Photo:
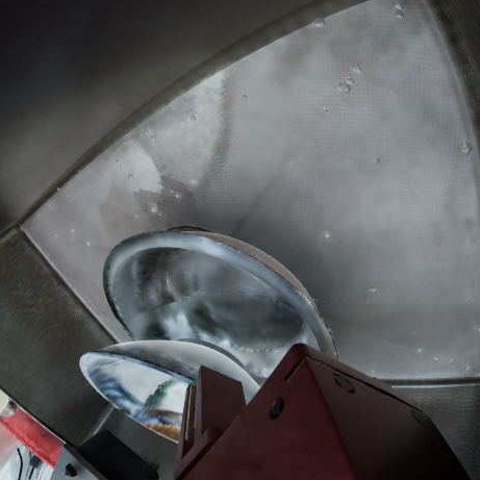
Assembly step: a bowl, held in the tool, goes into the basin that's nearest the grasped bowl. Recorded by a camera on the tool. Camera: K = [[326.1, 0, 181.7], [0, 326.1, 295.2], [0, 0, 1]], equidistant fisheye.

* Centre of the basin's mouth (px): [208, 342]
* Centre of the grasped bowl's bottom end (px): [208, 363]
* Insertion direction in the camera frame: [0.48, -0.68, 0.56]
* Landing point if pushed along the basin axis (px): [220, 341]
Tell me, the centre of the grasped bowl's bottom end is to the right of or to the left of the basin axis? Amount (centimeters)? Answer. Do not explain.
Right, 0.92 cm
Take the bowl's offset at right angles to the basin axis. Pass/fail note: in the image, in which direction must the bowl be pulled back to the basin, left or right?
Left
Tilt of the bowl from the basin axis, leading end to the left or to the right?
Left
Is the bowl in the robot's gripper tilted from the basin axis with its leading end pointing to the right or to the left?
Left
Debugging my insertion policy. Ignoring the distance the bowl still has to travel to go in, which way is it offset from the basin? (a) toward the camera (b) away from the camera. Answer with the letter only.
a
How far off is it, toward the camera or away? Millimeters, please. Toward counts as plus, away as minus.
+10.7 mm
